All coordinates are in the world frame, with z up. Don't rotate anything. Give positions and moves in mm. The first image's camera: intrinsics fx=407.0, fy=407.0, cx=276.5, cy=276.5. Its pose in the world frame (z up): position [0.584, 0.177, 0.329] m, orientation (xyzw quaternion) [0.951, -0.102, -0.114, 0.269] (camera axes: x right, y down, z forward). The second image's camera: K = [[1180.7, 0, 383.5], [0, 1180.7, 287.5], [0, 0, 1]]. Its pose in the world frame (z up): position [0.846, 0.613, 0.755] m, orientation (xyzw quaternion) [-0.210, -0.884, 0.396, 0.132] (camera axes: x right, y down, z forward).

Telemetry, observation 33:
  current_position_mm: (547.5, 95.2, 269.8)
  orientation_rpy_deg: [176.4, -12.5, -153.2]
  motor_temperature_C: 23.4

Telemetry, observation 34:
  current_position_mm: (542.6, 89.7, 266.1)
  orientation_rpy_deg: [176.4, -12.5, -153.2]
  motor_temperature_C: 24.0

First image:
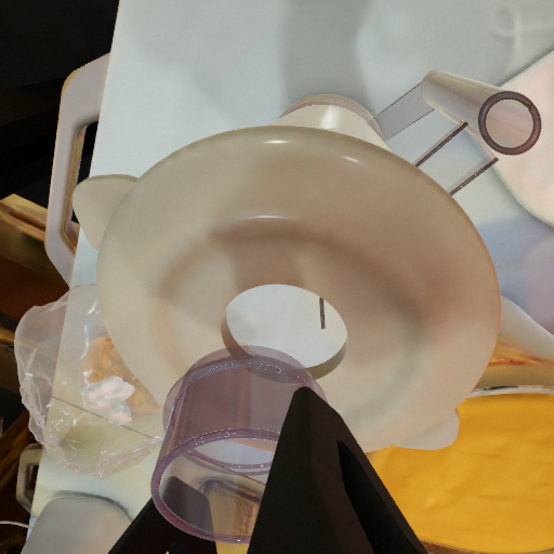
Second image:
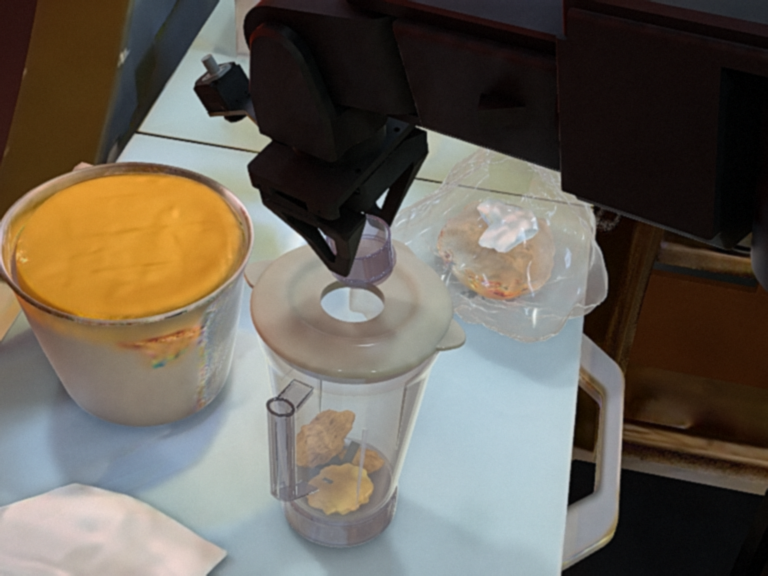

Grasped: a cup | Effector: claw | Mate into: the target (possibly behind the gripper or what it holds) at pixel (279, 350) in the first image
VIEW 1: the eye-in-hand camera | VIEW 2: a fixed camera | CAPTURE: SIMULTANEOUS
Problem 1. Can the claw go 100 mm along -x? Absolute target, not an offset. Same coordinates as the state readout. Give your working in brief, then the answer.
Now at (542.6, 89.7, 266.1)
Move by (-100.0, 0.0, 0.0)
x: 542.6 - 100.0 = 442.6
y: 89.7 + 0.0 = 89.7
z: 266.1 + 0.0 = 266.1
So: (442.6, 89.7, 266.1)
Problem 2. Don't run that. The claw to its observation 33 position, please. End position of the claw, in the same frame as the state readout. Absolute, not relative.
(547.5, 95.2, 269.8)
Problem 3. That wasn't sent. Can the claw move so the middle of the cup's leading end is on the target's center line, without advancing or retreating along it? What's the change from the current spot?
(5.5, -1.7, 0.0)
